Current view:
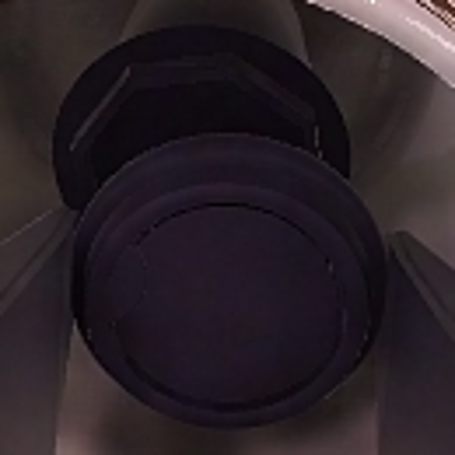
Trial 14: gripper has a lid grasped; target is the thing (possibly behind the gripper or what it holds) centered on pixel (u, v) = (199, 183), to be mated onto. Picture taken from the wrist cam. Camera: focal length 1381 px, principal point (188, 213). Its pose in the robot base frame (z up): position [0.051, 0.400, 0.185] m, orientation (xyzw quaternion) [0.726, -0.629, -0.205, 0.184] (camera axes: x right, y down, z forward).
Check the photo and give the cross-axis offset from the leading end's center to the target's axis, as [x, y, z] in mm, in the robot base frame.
[6.1, 4.7, 0.0]
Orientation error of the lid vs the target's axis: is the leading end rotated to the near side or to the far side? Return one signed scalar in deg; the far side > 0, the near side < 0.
6
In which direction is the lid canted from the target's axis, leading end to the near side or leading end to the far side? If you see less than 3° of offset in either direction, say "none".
Far side
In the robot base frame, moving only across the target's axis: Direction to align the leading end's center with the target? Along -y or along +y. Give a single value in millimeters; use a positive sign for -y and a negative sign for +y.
-4.7
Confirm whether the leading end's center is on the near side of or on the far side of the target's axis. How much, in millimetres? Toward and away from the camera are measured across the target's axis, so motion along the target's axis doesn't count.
Far side, 6.4 mm
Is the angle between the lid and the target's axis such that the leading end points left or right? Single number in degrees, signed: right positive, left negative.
0
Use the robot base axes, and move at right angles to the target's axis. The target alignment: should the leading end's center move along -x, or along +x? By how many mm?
+x, 6.1 mm
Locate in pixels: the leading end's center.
(228, 280)
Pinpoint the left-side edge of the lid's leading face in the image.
(68, 265)
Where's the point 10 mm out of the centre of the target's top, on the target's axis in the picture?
(193, 229)
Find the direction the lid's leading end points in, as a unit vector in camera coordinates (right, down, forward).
[0.05, -0.44, 0.90]
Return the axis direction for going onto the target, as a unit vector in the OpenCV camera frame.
[0.07, -0.53, 0.85]
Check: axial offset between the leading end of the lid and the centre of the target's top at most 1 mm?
No
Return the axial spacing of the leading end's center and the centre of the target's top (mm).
10.0 mm
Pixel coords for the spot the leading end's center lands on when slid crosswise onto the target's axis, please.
(193, 229)
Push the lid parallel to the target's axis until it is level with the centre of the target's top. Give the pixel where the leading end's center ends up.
(231, 232)
